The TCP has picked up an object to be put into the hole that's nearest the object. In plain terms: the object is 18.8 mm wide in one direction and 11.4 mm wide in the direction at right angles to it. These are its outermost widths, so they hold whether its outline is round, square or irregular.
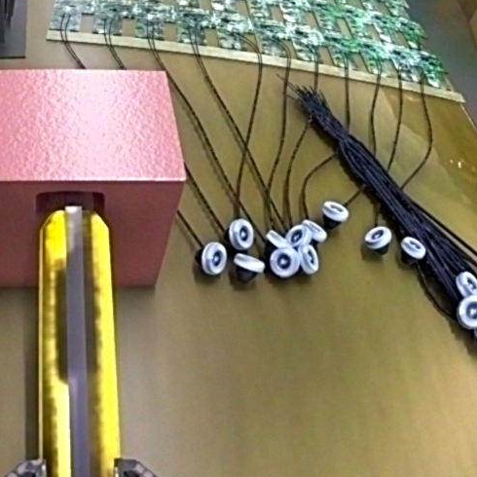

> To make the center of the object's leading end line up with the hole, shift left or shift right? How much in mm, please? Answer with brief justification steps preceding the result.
Leading end at (73, 217), hole at (70, 205)
Gap along the axis ≈ 8.0 mm
Pushed straight in, it lands at (73, 195)
Its miss has a component of 3.3 px right
Scale that way ≈ 3.36 px/mm
Offset = 3.3 / 3.36 = 1.0 mm
=> 1.0 mm left

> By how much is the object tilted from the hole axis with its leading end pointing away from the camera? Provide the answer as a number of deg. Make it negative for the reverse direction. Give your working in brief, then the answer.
Leading end at (73, 217)
50 mm back along its center line: (78, 391)
If it were straight, that would be at (77, 388)
The difference has a component of 4.5 px farther from the camera
At about 1.21 px/mm, that's 4.5 / 1.21 = 3.7 mm
Its rear end leans asin(3.7 / 50) = 4° that way, so its leading end points closer to the camera
=> -4

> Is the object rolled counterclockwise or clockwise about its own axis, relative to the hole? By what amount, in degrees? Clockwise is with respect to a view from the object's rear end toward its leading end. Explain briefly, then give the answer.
Across its leading end, its midline runs from (49, 218) to (98, 217)
Matched to the hole, that would run from (49, 217) to (98, 217)
So it's rolled about 2° counterclockwise
=> 2° counterclockwise

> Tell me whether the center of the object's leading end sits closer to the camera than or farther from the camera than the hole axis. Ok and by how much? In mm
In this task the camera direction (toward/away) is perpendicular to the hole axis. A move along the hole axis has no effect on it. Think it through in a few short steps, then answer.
Leading end at (73, 217), hole at (70, 205)
Gap along the axis ≈ 8.0 mm
Pushed straight in, it lands at (73, 195)
Its miss has a component of 10.3 px closer to the camera
Scale that way ≈ 2.04 px/mm
Offset = 10.3 / 2.04 = 5.0 mm
=> 5.0 mm closer

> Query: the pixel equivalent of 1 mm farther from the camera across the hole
2.0

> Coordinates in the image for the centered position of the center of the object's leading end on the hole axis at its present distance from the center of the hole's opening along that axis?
(70, 227)

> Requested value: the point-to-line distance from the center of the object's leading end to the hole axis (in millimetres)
5.1
